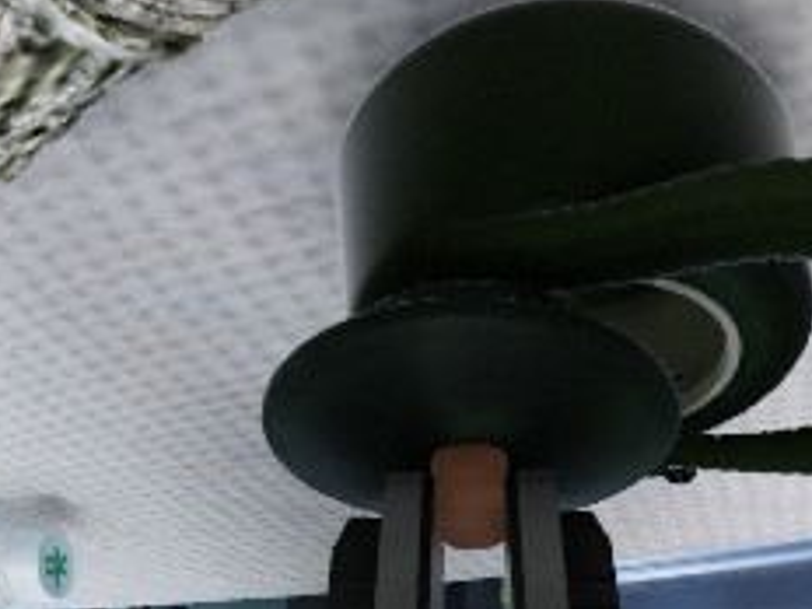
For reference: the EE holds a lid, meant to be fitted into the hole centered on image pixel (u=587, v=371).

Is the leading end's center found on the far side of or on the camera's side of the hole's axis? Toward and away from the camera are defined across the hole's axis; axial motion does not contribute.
Camera's side

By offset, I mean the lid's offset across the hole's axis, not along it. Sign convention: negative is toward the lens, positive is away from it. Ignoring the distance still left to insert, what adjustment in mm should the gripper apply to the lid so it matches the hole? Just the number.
20

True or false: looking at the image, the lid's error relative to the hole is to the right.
False

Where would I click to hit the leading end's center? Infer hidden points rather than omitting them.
(471, 368)

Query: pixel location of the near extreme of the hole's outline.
(592, 280)

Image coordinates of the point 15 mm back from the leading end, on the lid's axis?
(471, 454)

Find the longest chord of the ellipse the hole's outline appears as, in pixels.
286

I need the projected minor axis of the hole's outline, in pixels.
154

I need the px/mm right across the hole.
5.5

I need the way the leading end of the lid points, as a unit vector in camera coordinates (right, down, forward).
[-0.03, -0.89, 0.46]

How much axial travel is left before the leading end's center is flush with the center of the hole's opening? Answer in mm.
11 mm

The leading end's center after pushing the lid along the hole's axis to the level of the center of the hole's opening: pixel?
(470, 311)

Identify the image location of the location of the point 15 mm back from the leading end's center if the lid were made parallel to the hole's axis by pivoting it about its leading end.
(471, 455)
